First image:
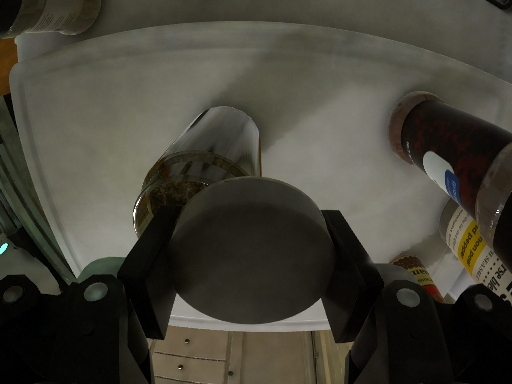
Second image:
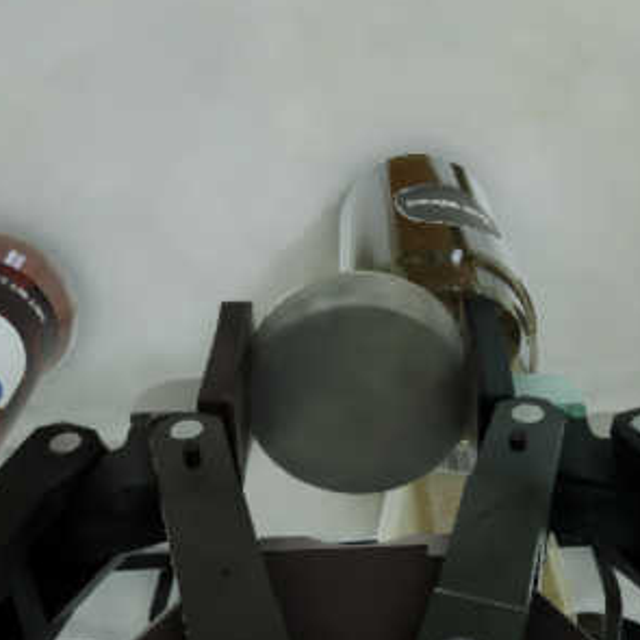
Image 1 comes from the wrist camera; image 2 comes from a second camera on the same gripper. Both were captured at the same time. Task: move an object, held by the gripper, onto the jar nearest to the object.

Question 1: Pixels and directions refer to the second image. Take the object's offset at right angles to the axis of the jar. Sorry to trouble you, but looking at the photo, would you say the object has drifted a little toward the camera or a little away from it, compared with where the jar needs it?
toward
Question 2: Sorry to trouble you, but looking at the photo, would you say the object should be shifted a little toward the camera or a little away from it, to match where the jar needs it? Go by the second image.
away
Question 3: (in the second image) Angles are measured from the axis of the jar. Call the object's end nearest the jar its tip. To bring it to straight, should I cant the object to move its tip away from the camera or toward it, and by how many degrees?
Tip away from the camera, 2°
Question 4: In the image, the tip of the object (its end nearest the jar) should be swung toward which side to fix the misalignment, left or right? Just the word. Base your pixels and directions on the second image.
left
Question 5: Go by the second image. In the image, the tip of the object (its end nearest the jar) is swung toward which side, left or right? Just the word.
right
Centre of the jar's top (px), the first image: [191, 233]
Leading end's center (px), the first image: [250, 245]
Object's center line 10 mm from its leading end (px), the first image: [251, 269]
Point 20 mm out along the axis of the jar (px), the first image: [176, 283]
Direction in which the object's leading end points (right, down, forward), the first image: [-0.02, -0.47, 0.88]
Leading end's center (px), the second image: [358, 368]
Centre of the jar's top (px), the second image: [445, 365]
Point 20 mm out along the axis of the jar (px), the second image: [455, 415]
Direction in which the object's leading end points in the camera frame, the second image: [-0.01, -0.45, 0.89]
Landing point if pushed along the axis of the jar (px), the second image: [358, 363]
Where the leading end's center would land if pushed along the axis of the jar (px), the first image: [251, 240]
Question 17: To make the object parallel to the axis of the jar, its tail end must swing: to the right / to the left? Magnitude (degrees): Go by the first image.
Left, 1°
